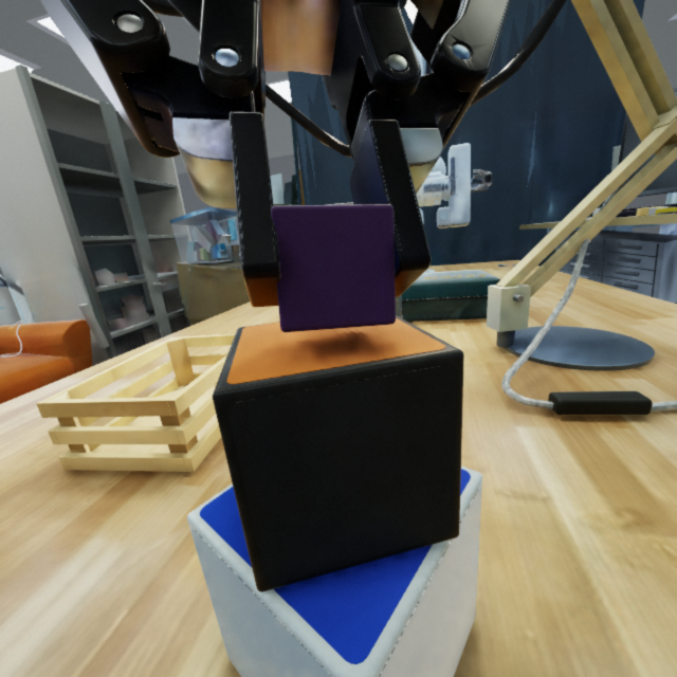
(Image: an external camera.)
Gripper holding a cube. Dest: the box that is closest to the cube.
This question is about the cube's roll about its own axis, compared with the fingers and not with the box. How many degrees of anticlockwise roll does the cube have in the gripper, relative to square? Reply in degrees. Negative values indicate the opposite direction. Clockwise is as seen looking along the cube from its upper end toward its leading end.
-2
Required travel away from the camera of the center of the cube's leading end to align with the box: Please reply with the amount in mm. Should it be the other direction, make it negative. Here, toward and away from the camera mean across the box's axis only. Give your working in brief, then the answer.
Leading end at (331, 321), box at (325, 335)
Gap along the axis ≈ 5.9 mm
Pushed straight on, it lands at (334, 344)
Its miss has a component of 9.6 px nearer to the camera
Scale that way ≈ 1.09 px/mm
Offset = 9.6 / 1.09 = 8.8 mm
So: 8.8
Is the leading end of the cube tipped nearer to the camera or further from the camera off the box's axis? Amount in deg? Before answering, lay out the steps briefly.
If it were straight, the cube would be seen about 76° from end-on
It's seen about 83° from end-on
Its upper end leans 83 - 76 = 7° further from the camera, so its leading end points nearer to the camera
So: 7° nearer
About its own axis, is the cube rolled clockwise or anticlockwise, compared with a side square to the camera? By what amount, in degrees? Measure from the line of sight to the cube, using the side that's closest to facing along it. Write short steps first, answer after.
Across its leading end, its midline runs from (281, 325) to (379, 318)
Square to the camera, that would run from (281, 324) to (381, 319)
So it's rolled about 8° anticlockwise
So: 8° anticlockwise
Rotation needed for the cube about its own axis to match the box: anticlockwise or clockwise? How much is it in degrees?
2° anticlockwise
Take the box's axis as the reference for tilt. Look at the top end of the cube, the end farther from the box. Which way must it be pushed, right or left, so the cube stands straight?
Left
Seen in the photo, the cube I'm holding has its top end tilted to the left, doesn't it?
No
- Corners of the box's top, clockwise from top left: (236, 326), (383, 306), (466, 349), (209, 393)
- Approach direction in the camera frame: [0.09, 0.95, 0.29]
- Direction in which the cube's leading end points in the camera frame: [0.05, 0.98, 0.18]
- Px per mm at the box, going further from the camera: 1.0
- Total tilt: 7°
